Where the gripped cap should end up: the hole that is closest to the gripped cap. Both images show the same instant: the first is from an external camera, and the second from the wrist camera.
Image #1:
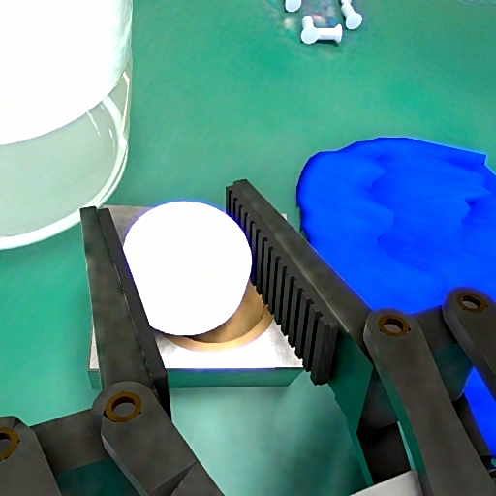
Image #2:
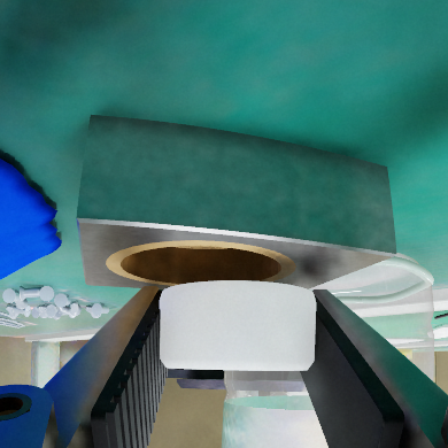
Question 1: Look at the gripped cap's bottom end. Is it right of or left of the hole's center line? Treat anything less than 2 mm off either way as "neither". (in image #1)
left
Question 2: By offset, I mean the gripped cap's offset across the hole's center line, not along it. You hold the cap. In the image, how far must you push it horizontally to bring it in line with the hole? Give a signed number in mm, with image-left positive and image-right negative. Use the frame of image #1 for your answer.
-8 mm
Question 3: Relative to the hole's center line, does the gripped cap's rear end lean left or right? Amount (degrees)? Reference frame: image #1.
0°
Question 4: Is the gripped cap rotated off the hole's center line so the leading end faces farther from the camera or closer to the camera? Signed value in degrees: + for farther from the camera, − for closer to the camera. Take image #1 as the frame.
-1
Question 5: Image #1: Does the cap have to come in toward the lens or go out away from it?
out
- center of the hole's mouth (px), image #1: (211, 286)
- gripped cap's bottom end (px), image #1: (184, 279)
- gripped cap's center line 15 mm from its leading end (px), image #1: (188, 254)
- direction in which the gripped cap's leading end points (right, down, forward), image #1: [-0.18, 0.49, 0.85]
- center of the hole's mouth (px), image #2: (200, 269)
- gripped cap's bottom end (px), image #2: (237, 295)
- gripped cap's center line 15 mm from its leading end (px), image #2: (236, 360)
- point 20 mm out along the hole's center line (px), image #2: (199, 356)
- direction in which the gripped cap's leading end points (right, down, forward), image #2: [0.02, -0.99, 0.11]
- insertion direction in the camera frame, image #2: [0.02, -0.99, 0.12]
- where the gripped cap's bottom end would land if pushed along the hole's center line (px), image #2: (238, 271)
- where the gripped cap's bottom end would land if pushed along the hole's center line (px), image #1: (182, 287)
